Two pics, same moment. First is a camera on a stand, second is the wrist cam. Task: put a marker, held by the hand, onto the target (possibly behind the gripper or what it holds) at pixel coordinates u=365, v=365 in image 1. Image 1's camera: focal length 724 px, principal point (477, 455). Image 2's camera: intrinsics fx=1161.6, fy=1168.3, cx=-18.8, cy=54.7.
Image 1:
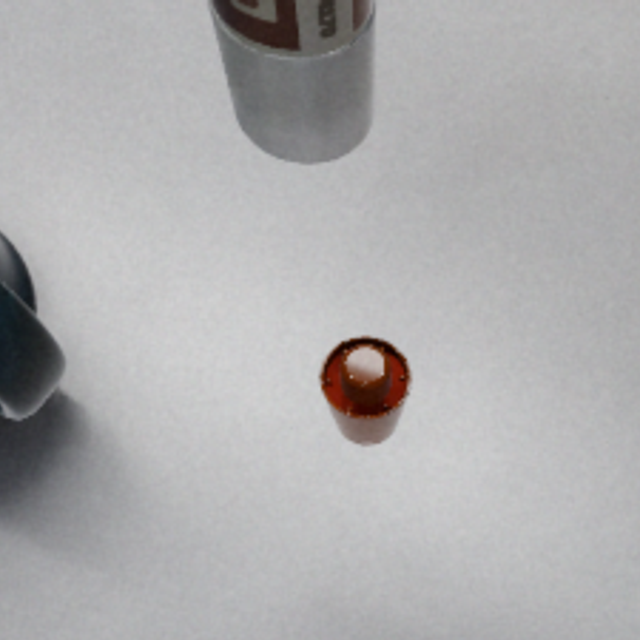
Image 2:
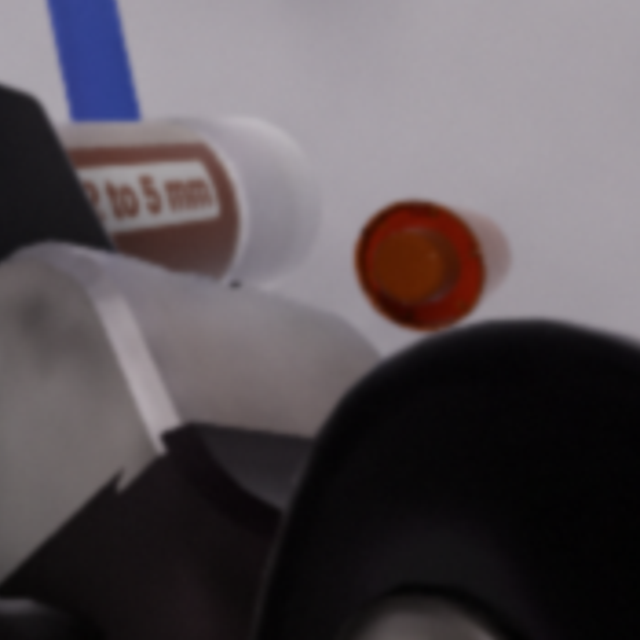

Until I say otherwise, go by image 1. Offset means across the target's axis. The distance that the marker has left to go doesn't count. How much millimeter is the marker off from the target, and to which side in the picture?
6.1 mm to the left
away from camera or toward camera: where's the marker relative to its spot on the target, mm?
away from camera, 9.8 mm
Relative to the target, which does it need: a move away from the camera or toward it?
toward
